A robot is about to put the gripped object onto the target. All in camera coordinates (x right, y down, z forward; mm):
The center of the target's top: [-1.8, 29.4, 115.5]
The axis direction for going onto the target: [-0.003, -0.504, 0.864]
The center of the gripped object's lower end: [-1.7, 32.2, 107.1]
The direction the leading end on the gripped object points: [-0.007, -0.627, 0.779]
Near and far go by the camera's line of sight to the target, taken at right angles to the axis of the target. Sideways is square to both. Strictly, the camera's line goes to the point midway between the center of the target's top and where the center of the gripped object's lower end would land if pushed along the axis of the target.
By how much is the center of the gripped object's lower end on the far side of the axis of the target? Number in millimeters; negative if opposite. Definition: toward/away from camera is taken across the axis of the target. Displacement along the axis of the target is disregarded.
-1.8

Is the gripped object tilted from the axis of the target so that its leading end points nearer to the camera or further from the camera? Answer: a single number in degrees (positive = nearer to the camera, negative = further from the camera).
8.6

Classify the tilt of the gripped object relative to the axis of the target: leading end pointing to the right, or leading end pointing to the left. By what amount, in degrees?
left, 0.4°

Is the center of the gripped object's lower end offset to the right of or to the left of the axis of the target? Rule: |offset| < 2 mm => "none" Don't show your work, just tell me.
none
